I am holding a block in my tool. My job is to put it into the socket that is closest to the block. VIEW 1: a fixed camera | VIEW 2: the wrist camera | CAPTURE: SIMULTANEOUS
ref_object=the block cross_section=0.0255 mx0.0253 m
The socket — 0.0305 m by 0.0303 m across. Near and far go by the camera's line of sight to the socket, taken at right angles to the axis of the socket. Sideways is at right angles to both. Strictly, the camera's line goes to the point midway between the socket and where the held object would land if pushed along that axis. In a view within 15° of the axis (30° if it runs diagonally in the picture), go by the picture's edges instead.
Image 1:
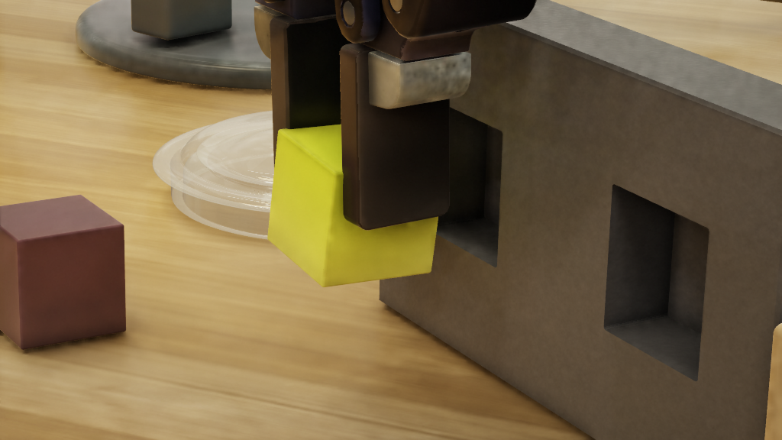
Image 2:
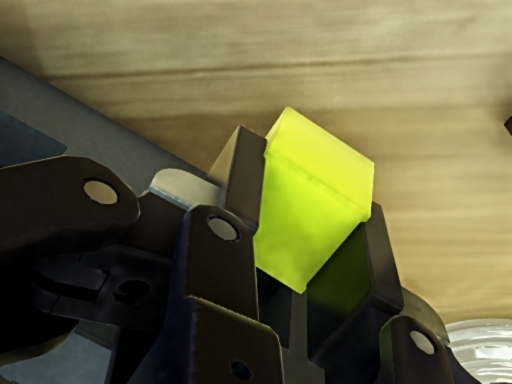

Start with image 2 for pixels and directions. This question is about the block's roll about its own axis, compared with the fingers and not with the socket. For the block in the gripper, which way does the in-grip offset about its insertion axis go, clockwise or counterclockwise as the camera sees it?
clockwise
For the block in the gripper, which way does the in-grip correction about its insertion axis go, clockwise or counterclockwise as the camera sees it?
counterclockwise
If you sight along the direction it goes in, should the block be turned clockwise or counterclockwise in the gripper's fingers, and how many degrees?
Counterclockwise, 7 degrees
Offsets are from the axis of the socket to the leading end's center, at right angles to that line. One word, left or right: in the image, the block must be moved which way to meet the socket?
right
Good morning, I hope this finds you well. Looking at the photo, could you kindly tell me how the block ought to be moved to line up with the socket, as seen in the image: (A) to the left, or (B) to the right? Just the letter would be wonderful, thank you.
B
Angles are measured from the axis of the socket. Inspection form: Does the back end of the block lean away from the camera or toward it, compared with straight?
The back end leans 2° toward the camera.
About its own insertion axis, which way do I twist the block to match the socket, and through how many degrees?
Counterclockwise, through 6 degrees.
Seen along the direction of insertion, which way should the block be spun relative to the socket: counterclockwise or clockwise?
It should be spun counterclockwise.
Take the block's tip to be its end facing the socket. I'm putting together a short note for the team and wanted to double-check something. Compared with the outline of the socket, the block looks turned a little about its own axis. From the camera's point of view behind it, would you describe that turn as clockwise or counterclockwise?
Clockwise
